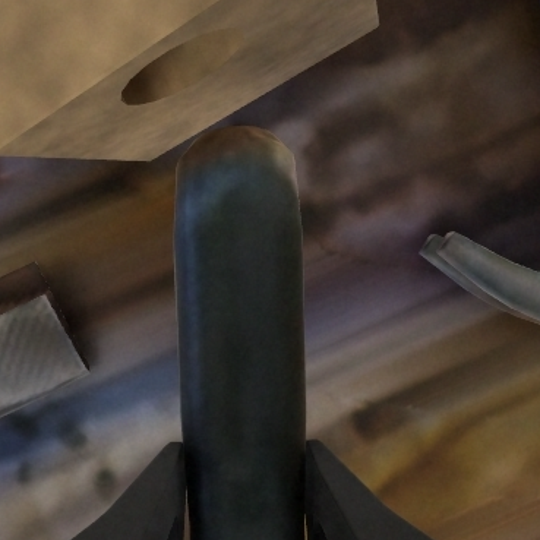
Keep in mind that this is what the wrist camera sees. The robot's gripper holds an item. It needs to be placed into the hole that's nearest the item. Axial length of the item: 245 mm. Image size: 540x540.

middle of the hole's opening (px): (182,69)
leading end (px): (234,143)
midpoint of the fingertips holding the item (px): (244,463)
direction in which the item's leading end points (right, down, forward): [-0.03, -0.99, 0.13]
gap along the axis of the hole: 17.7 mm
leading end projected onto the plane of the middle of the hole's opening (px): (199,68)
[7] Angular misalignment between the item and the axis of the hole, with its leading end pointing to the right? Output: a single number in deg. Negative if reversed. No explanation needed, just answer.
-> 22
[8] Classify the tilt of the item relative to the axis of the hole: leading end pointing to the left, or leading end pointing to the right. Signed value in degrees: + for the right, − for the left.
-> 22
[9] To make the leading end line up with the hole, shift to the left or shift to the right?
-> left
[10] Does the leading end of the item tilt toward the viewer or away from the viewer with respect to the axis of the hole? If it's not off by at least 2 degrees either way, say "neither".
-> away
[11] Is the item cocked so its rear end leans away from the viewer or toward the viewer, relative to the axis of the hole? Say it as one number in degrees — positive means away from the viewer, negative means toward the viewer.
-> -17
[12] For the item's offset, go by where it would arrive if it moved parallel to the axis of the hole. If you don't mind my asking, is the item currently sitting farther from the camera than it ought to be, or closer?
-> farther
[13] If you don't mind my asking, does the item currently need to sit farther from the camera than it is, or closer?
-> closer
